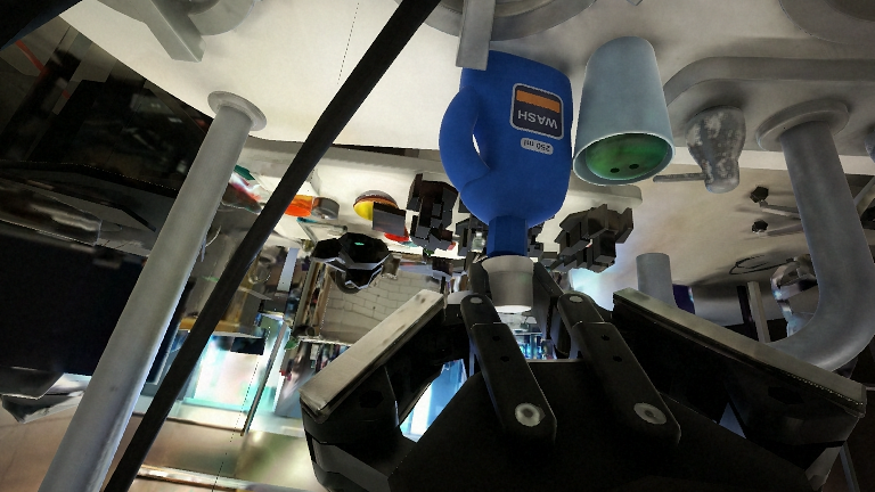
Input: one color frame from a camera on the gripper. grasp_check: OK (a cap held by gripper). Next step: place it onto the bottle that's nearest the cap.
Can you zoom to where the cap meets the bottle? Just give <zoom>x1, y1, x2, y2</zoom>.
<zoom>440, 220, 560, 340</zoom>
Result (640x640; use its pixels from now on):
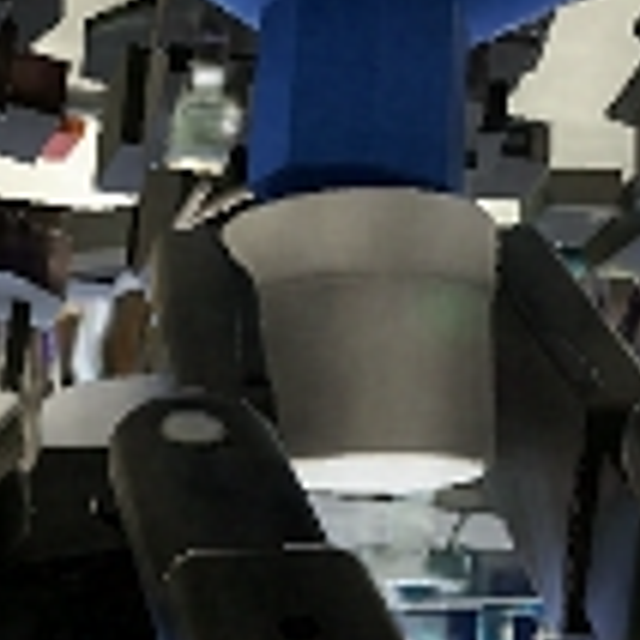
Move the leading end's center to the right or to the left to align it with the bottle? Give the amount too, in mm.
Left, 0.3 mm
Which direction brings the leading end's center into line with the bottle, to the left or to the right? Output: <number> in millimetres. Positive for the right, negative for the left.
-0.3
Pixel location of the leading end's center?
(355, 229)
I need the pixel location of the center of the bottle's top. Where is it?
(353, 198)
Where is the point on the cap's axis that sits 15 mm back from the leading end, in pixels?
(365, 387)
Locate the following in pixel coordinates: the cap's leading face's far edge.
(352, 267)
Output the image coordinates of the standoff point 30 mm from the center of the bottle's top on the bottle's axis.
(333, 515)
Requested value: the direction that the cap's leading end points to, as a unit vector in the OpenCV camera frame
[0.01, -0.94, 0.35]
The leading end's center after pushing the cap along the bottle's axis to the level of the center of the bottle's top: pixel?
(357, 196)
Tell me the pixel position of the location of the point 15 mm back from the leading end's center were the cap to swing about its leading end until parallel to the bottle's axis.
(345, 385)
